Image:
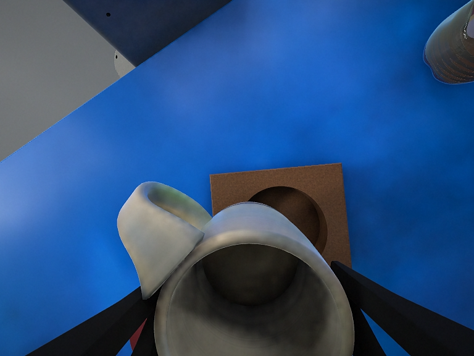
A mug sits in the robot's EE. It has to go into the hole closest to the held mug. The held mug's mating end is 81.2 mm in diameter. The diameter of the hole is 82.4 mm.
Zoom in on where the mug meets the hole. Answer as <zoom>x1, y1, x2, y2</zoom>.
<zoom>90, 66, 380, 356</zoom>
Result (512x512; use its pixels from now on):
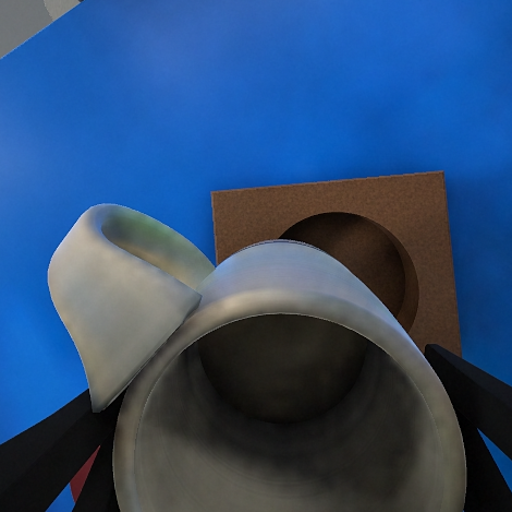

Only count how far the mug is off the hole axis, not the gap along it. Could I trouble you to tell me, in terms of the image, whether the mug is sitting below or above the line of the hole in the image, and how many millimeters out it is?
Below, 12 mm

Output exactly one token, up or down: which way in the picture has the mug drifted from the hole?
down

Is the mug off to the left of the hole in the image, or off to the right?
It's off to the left.

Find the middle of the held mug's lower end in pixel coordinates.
(280, 324)

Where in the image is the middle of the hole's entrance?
(337, 290)

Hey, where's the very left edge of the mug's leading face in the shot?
(196, 323)

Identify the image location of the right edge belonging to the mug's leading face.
(366, 325)

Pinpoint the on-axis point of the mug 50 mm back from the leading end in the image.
(284, 368)

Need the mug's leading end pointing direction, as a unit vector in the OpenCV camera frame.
[0.03, 0.04, 1.00]

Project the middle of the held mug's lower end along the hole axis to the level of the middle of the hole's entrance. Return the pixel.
(283, 311)
